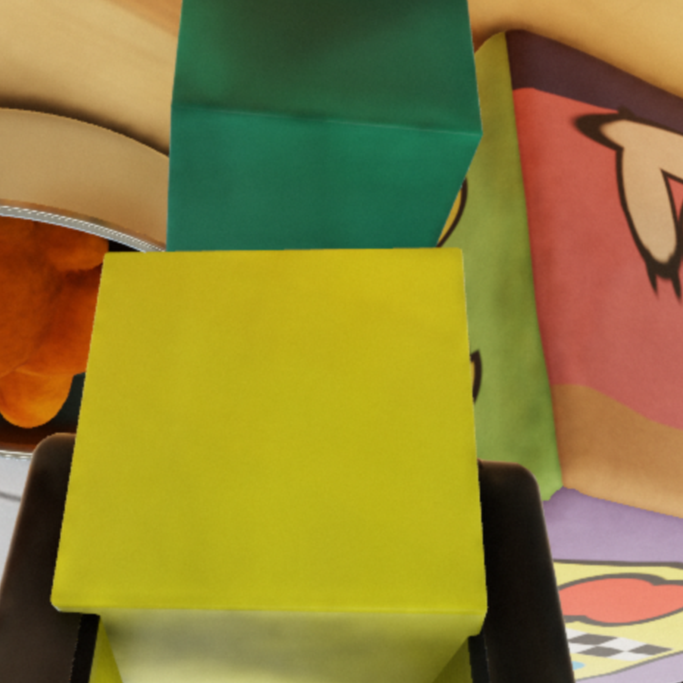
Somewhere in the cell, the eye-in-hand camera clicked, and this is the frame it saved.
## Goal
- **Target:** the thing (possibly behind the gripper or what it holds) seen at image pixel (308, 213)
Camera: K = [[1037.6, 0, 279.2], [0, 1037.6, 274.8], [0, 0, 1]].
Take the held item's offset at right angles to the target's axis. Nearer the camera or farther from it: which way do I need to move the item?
Farther from it.
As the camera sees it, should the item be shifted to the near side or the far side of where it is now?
the far side
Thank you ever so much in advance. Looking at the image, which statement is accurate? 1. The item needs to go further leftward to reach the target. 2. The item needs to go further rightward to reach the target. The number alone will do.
2
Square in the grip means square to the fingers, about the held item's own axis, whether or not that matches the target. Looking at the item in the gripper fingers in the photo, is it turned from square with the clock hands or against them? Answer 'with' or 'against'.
against
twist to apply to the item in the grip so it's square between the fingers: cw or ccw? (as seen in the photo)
cw
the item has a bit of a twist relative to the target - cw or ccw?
ccw
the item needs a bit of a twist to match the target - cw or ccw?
cw
